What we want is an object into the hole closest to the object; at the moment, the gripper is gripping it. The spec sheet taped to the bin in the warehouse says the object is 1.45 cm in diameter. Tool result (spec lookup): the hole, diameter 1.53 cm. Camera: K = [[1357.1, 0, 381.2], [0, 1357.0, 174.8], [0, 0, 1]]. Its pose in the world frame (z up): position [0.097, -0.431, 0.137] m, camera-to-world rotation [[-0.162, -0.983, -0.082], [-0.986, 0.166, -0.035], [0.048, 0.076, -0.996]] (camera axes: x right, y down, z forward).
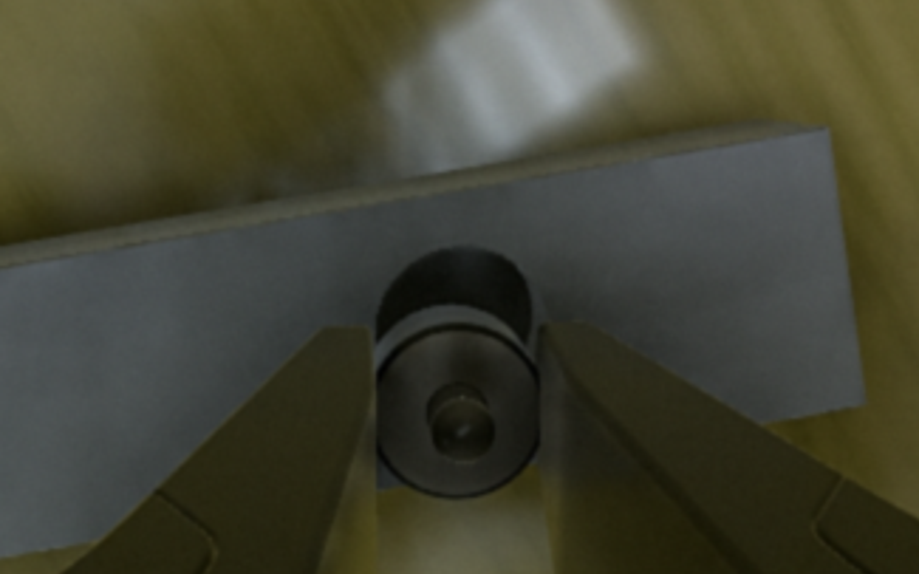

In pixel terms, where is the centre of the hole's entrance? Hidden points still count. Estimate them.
(462, 333)
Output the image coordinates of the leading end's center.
(449, 386)
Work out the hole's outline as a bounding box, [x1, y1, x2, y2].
[375, 247, 548, 418]
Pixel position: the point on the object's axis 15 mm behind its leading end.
(464, 436)
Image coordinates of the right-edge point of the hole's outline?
(548, 332)
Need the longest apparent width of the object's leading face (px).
169 px
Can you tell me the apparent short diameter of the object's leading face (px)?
164 px
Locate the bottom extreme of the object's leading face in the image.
(448, 468)
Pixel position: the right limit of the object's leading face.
(533, 386)
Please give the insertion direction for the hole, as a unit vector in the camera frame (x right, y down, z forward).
[-0.05, -0.08, 1.00]
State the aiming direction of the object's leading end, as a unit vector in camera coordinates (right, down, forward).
[-0.03, -0.09, 1.00]
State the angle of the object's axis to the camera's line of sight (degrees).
15°
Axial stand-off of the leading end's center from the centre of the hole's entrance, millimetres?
Hard to tell when looking along the axis: probably 0 to 11 mm. A side view would settle it.
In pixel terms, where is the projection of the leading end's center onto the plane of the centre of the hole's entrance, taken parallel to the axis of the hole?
(446, 379)
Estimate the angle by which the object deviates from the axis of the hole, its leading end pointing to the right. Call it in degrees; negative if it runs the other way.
1
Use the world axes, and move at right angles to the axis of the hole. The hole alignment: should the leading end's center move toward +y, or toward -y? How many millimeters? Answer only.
-y, 2.0 mm
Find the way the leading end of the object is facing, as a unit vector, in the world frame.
[0.02, -0.02, -1.00]
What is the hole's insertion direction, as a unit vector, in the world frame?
[0.00, 0.00, -1.00]
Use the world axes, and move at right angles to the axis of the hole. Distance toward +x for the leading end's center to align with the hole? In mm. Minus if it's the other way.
3.9
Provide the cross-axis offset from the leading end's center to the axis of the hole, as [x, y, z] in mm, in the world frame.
[3.9, -2.0, 0.0]
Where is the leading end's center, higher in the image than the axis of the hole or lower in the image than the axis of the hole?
lower
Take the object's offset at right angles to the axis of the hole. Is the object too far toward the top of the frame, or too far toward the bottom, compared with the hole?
Too far toward the bottom
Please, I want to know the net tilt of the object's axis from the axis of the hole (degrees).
2°
